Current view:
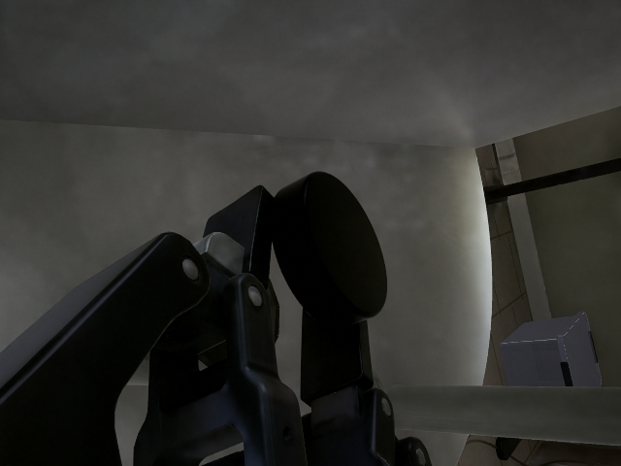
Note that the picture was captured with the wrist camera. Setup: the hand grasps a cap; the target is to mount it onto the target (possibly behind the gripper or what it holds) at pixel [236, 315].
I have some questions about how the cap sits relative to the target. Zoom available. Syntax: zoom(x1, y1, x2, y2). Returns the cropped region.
zoom(70, 86, 450, 466)
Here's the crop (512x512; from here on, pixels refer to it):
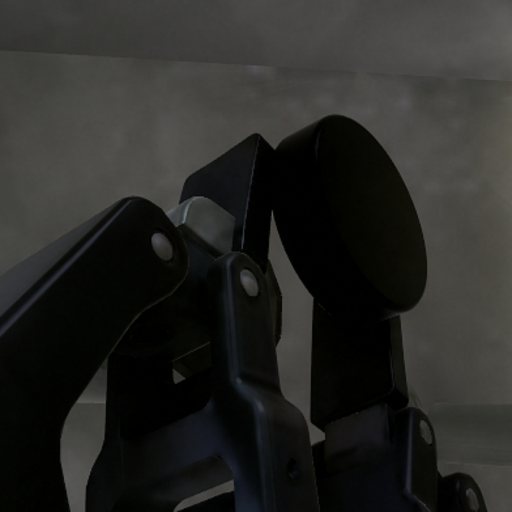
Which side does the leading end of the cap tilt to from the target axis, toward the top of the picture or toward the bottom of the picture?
Down
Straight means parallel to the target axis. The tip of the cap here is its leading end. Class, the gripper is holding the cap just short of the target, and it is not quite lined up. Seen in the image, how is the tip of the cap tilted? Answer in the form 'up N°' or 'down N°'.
down 11°
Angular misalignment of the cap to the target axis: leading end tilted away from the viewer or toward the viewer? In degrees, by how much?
11° toward
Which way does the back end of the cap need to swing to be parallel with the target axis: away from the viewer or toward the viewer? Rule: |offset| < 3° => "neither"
Toward
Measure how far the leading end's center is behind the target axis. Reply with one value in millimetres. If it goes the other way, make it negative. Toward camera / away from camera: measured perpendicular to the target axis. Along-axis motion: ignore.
10
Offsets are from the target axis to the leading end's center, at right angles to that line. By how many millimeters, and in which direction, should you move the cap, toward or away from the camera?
10 mm toward the camera
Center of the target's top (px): (224, 308)
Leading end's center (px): (332, 228)
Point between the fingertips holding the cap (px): (295, 224)
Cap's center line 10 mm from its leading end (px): (370, 211)
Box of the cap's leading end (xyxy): [267, 134, 386, 327]
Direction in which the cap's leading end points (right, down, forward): [-0.81, 0.37, 0.46]
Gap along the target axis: 28 mm
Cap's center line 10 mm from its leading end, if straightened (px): (368, 220)
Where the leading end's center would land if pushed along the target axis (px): (247, 245)
